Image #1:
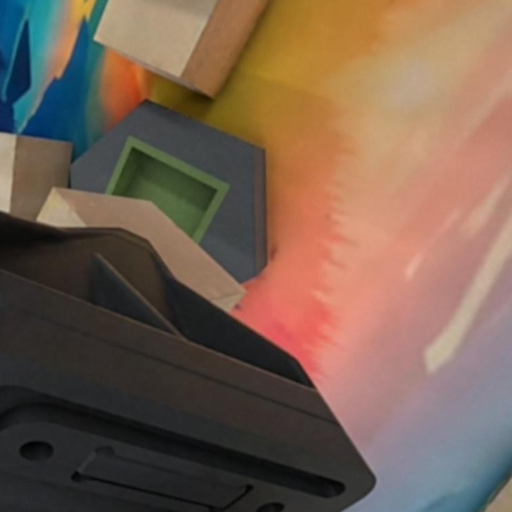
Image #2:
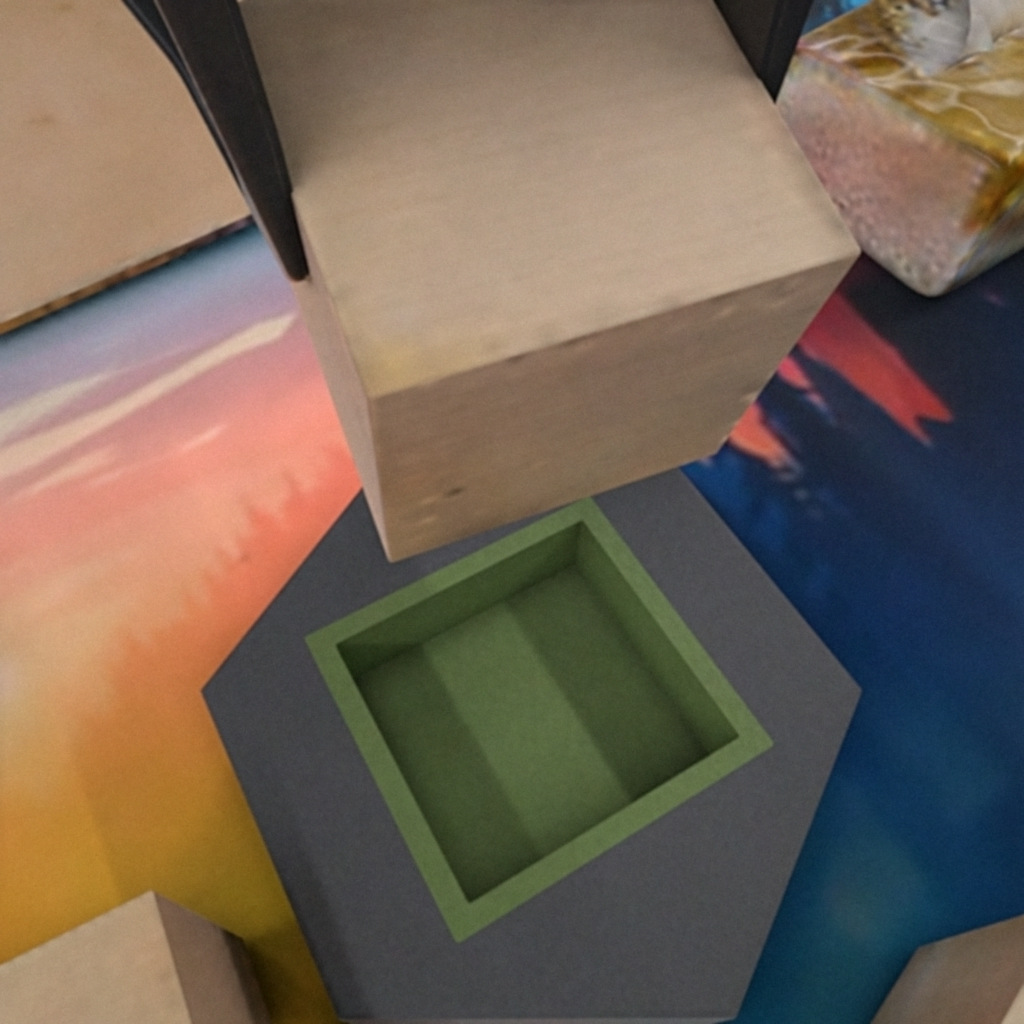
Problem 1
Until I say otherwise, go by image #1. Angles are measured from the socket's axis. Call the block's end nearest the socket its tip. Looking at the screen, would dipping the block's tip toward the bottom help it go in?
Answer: No
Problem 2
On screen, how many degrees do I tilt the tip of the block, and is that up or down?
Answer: 10°, up
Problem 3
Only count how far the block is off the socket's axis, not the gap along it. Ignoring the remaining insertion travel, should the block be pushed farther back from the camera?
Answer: Yes.
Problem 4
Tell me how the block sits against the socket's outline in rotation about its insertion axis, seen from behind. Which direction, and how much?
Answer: Clockwise, 9 degrees
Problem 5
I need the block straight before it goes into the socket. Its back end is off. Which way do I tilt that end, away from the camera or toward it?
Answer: Toward the camera.
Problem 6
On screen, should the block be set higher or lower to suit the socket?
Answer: higher
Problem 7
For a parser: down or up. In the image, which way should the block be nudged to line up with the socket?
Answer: up
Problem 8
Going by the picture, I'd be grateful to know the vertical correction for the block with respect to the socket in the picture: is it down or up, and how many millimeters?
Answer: Up, 39 mm
